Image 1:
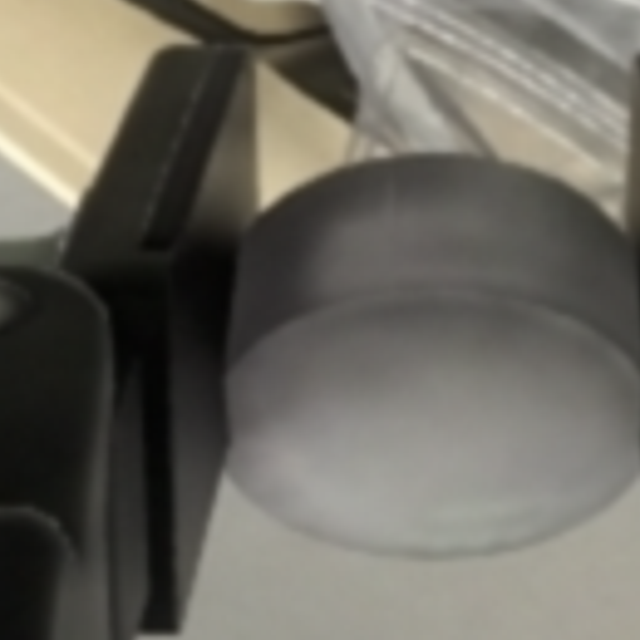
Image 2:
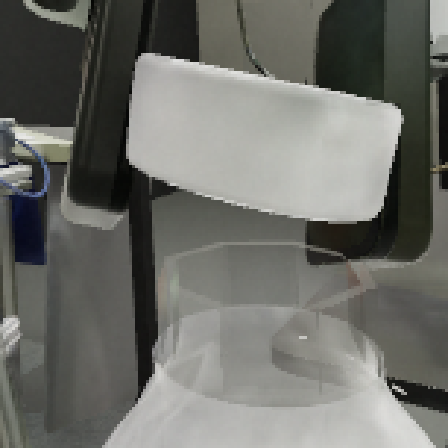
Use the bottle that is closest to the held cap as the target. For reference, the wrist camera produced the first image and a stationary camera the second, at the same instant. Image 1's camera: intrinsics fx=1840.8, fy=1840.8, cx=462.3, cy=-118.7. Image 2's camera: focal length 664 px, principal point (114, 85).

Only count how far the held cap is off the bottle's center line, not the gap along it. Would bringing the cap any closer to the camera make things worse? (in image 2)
No
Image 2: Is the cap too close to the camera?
No.
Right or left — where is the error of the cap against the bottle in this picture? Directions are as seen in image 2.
Left
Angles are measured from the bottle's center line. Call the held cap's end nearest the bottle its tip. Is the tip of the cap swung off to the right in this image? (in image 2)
No.
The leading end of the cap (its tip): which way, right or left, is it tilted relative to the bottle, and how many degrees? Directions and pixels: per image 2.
Left, 15°
